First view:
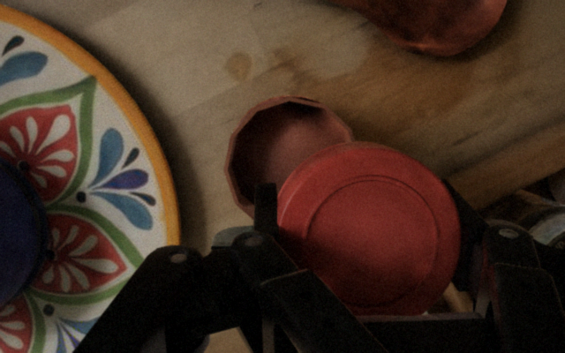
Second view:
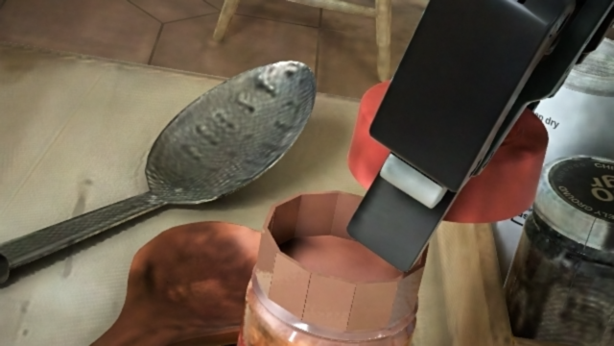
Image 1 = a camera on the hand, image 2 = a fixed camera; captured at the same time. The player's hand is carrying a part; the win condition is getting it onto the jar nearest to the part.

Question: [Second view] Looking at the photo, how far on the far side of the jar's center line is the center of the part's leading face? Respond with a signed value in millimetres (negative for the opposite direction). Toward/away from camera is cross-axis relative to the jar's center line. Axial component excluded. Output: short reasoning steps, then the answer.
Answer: Leading end at (441, 174), jar at (346, 234)
Gap along the axis ≈ 19.4 mm
Pushed straight on, it lands at (427, 229)
Its miss has a component of 24.0 px further from the camera
Scale that way ≈ 1.75 px/mm
Offset = 24.0 / 1.75 = 13.7 mm
Answer: 13.7
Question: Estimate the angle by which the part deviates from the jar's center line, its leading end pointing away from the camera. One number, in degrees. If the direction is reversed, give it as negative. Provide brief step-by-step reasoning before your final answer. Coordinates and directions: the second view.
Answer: If it were straight, the part would be seen about 62° from end-on
It's seen about 63° from end-on
Its tail end leans 63 - 62 = 1° further from the camera, so its leading end points nearer to the camera
Answer: -1
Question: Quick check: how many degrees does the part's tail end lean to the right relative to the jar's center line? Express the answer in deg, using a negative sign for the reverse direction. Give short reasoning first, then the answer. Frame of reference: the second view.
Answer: Leading end at (441, 174)
10 mm back along its center line: (448, 144)
If it were straight, that would be at (448, 144)
The difference has a component of 0.6 px to the left
At about 3.45 px/mm, that's 0.6 / 3.45 = 0.2 mm
Its tail end leans asin(0.2 / 10) = 1° that way, so its leading end points to the right
Answer: -1
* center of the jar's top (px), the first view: (292, 166)
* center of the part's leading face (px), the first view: (356, 227)
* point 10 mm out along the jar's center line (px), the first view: (294, 170)
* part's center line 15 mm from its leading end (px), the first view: (366, 238)
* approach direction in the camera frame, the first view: [-0.02, -0.14, 0.99]
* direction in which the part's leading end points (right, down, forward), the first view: [-0.04, -0.12, 0.99]
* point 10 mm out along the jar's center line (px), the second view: (352, 206)
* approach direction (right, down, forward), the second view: [-0.16, 0.86, 0.49]
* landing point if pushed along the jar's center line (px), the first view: (347, 214)
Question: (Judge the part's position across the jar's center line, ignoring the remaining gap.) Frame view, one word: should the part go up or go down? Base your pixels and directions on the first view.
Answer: up
